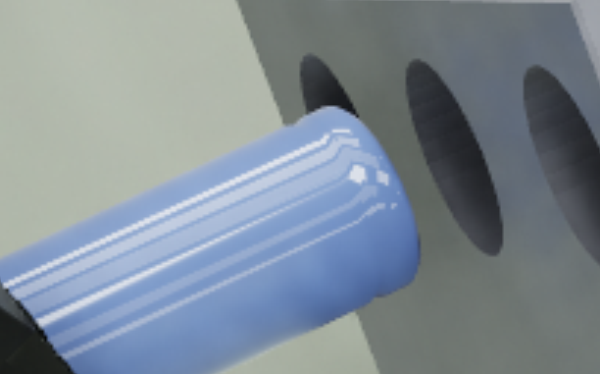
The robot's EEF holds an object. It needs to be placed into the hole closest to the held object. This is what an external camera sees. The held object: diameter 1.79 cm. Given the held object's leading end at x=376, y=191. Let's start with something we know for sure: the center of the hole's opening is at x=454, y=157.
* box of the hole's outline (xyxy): [406, 59, 502, 256]
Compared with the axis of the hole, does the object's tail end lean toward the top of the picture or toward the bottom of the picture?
down
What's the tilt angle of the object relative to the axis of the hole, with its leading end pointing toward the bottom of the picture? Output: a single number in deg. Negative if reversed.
-2.1
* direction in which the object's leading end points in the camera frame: [0.85, -0.40, 0.33]
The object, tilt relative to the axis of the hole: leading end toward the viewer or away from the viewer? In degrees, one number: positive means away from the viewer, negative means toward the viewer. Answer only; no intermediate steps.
3.1
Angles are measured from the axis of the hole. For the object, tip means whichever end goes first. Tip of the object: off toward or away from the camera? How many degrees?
Away, 3.1°
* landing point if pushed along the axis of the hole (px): x=453, y=158
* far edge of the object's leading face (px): x=349, y=203
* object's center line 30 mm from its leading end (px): x=88, y=326
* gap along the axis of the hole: 7.9 mm
